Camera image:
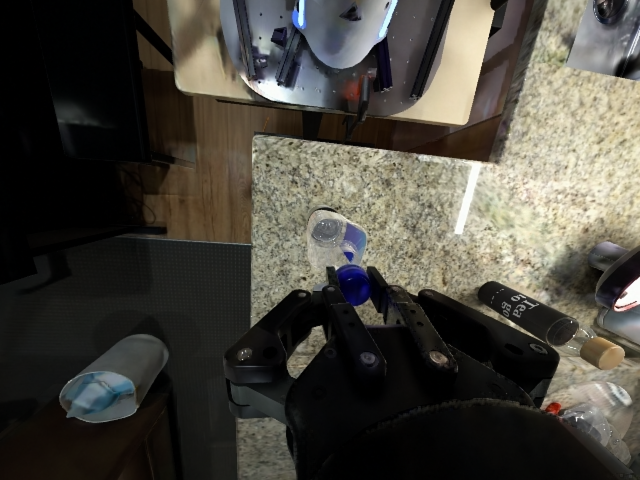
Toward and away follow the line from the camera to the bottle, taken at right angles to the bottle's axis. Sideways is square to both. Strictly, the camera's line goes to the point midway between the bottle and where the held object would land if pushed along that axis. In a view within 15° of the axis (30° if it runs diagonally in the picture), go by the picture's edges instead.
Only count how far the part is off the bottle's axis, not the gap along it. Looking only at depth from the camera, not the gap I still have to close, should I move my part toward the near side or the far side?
Toward the near side.
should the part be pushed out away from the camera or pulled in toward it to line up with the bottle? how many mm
pulled in toward the camera, 12.1 mm
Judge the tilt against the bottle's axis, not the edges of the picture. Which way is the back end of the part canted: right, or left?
It's canted left.
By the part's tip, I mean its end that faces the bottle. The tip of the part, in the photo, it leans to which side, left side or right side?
right
